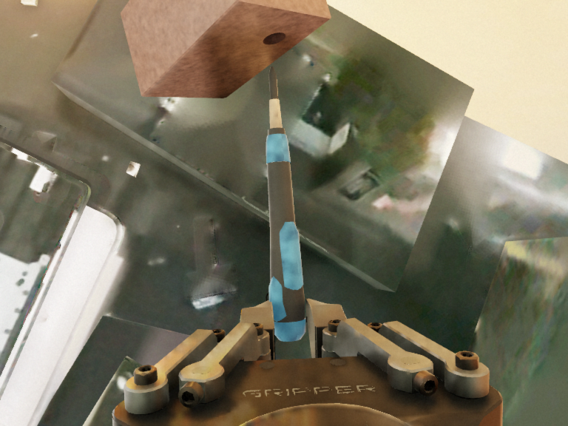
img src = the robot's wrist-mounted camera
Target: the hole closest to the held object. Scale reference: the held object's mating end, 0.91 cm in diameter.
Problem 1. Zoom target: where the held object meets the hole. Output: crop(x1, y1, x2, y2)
crop(210, 0, 380, 170)
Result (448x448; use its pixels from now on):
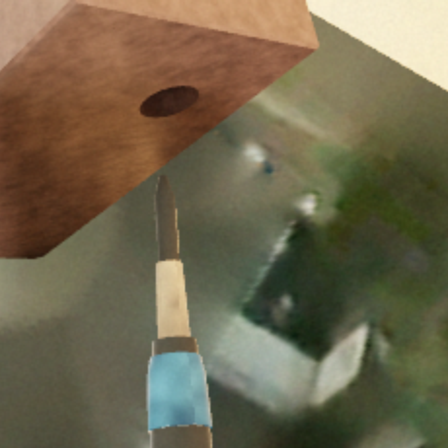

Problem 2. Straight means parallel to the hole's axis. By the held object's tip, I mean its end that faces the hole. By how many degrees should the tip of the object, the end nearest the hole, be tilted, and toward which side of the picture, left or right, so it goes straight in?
12° to the left

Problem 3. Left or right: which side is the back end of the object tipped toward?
Left

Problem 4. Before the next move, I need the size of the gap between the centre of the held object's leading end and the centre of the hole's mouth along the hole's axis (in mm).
16 mm

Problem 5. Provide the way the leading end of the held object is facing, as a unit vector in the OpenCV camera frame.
[-0.07, -1.00, 0.05]

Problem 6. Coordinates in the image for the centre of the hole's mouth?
(169, 102)

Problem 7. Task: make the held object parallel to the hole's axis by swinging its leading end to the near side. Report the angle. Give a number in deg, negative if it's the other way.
-1

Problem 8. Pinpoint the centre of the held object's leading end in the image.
(163, 176)

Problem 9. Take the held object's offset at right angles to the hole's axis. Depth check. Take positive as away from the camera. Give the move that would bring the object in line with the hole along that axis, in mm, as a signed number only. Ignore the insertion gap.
+7

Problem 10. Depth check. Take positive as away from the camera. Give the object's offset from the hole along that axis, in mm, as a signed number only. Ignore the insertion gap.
-7

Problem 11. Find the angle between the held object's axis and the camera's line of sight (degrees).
71°

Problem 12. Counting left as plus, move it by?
-5 mm

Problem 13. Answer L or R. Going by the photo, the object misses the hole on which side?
L

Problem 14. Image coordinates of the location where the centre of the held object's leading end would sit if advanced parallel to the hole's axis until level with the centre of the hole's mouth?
(140, 92)

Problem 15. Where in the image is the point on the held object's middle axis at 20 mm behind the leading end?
(170, 285)

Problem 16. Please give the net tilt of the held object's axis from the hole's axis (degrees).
12°
